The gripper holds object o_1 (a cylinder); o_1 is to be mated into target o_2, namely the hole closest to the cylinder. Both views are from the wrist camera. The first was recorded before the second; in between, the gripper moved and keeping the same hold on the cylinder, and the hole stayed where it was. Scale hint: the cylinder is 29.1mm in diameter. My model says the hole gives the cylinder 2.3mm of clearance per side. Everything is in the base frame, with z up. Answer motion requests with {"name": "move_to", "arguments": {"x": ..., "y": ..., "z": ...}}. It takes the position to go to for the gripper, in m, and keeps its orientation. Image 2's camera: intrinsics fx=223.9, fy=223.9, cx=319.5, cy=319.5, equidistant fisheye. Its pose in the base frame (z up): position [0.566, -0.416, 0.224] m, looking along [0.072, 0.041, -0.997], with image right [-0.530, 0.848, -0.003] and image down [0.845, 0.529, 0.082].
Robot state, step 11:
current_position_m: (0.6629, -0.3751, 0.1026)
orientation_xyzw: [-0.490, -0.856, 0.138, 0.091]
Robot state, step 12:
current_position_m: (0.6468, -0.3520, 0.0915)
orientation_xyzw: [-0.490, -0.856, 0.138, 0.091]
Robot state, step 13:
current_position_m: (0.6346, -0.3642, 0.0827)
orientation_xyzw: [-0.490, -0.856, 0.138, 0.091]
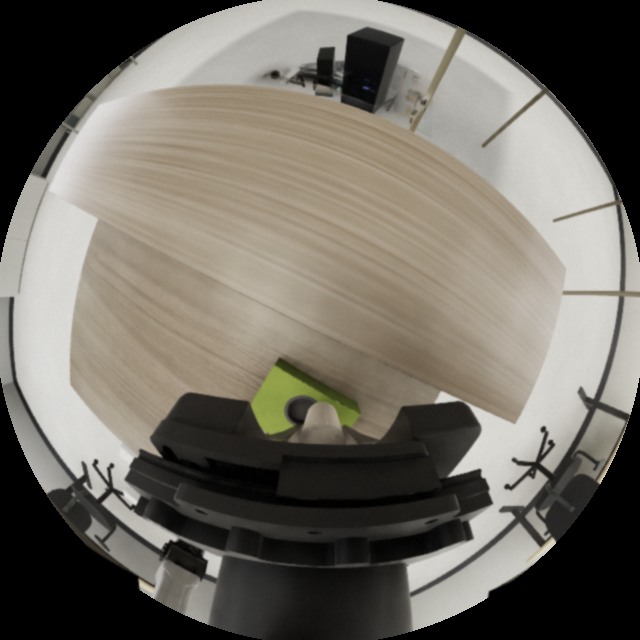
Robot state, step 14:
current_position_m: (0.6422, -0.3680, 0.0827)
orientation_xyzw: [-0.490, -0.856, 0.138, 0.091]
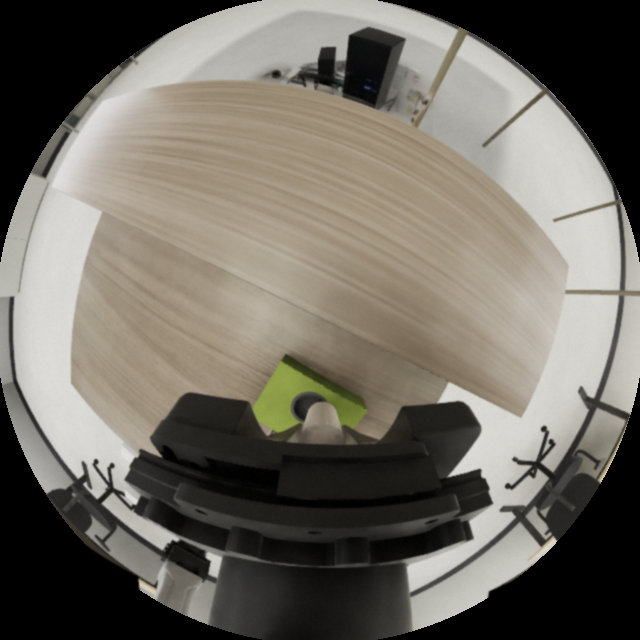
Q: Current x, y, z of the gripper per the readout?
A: (0.6422, -0.3680, 0.0827)
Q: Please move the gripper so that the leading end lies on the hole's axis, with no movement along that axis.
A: {"name": "move_to", "arguments": {"x": 0.6494, "y": -0.3788, "z": 0.0827}}
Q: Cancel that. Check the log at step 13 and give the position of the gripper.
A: (0.6346, -0.3642, 0.0827)
